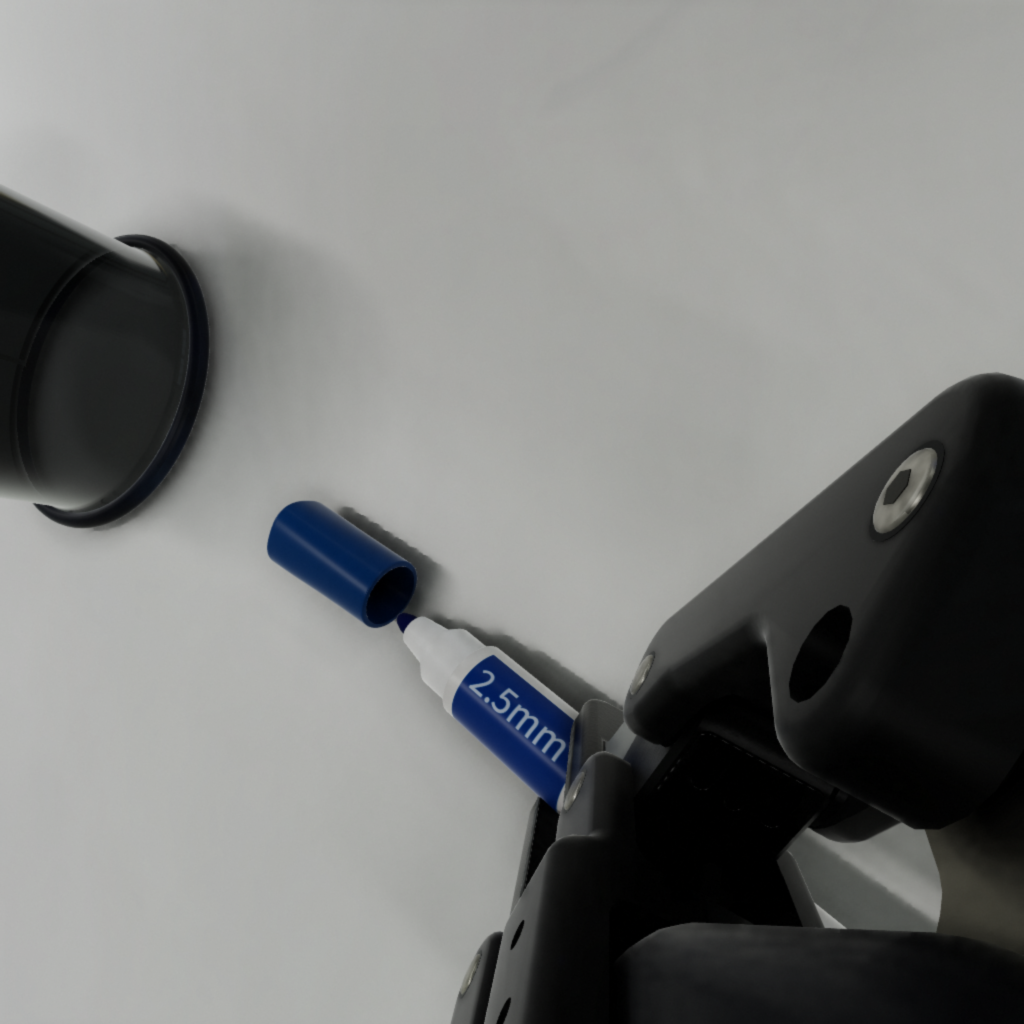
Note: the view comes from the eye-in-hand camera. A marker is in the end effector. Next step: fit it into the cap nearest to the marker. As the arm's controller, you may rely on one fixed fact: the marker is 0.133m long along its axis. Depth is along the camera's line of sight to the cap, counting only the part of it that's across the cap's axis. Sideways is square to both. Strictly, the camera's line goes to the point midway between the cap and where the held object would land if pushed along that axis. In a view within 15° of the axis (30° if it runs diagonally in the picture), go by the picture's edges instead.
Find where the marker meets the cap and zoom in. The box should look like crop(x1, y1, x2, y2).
crop(280, 490, 490, 700)
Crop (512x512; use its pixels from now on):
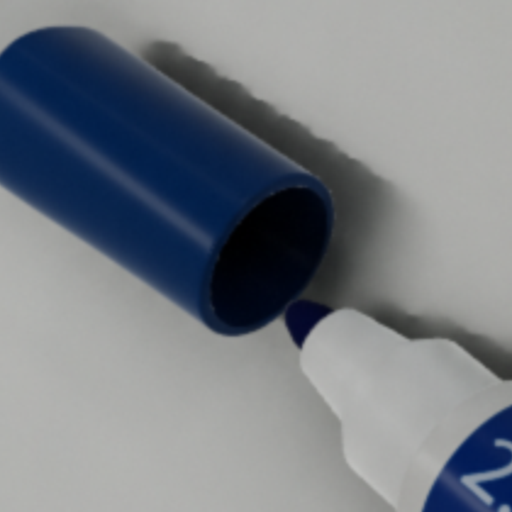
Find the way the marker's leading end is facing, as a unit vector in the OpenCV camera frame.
[-0.69, -0.44, 0.58]
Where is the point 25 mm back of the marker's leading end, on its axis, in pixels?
(478, 469)
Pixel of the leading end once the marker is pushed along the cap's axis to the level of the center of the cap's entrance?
(261, 286)
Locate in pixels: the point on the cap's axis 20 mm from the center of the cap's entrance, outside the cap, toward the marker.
(436, 370)
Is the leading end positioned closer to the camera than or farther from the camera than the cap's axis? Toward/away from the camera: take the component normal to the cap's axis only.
farther
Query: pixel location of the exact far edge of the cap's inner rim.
(305, 281)
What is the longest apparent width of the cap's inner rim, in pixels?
159 px
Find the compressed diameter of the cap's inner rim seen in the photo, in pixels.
87 px
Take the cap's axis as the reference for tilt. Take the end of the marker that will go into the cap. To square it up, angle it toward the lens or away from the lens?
Toward the lens
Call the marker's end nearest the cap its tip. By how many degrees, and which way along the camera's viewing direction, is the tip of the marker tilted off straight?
5° away from the camera
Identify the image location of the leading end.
(290, 306)
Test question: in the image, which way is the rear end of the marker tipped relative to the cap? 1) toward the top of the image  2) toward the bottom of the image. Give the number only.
2
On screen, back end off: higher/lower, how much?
Lower, 5°
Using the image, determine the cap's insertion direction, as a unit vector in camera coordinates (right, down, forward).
[-0.77, -0.42, 0.49]
